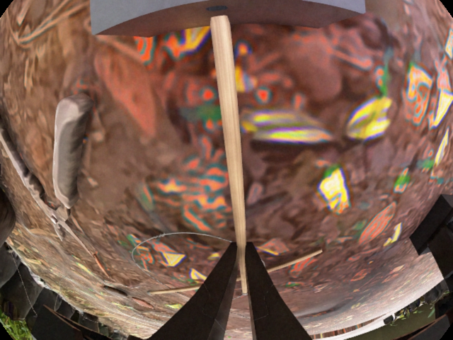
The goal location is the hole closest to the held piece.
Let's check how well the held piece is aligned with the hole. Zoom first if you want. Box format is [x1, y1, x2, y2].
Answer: [150, 0, 260, 110]
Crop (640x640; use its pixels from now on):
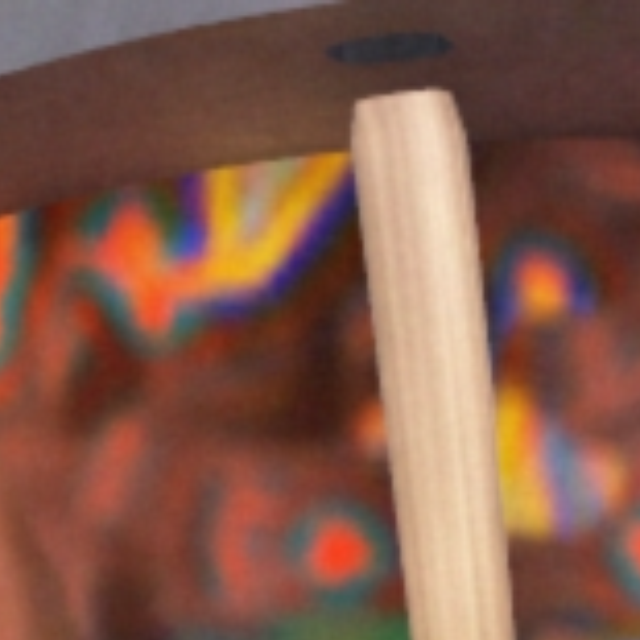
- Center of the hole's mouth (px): (389, 48)
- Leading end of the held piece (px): (404, 99)
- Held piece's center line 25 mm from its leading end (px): (458, 587)
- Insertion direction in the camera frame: [-0.06, -0.83, -0.55]
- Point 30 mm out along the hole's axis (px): (427, 625)
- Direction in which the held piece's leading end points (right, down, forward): [-0.10, -0.79, -0.60]
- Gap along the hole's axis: 3 mm
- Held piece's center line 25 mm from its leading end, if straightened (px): (436, 596)
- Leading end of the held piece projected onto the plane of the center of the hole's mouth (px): (400, 39)

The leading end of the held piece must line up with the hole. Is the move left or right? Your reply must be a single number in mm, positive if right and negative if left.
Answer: -1

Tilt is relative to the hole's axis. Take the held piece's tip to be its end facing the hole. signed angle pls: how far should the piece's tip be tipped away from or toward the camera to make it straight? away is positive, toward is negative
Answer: +3.7°

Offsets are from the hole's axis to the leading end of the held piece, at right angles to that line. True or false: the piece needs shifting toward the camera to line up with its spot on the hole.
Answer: False

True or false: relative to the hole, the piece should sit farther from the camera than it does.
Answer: True
